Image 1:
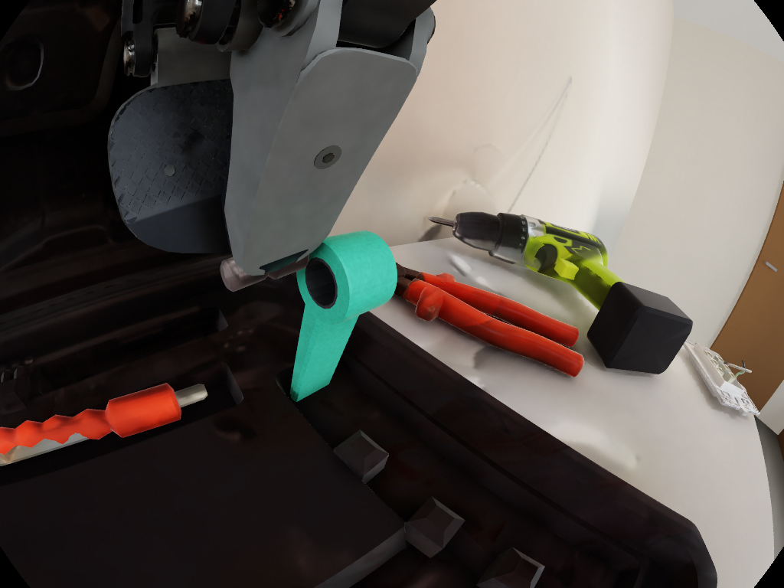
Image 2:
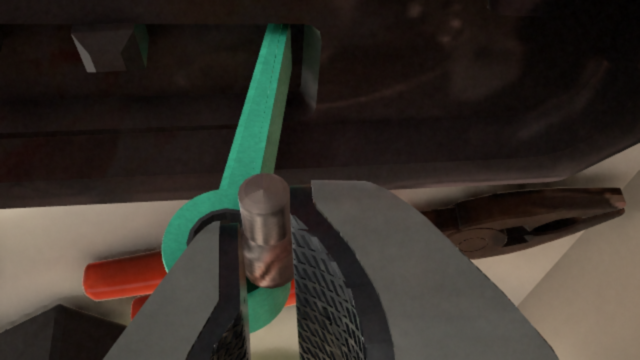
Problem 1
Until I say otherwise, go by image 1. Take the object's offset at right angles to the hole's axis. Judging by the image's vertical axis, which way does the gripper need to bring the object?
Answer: Down
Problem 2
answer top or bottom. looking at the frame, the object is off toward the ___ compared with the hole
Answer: top
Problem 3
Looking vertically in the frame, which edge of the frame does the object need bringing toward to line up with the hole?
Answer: The bottom edge
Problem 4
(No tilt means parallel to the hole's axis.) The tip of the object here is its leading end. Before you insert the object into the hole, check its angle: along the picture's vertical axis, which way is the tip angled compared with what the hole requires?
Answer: Up
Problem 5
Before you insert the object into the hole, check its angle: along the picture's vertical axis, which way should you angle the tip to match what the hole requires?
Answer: Down
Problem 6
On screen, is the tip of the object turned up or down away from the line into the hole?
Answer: up
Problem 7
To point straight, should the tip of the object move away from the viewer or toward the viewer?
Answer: away
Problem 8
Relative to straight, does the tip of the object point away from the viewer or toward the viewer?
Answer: toward
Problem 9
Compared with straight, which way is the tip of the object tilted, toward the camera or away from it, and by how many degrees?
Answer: Toward the camera, 3°
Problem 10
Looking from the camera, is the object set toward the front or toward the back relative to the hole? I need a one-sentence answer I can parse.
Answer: It is set toward the back.
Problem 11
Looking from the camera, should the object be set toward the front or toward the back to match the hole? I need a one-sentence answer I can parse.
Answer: It should be set toward the front.
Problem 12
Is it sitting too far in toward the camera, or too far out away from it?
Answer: Too far out away from it
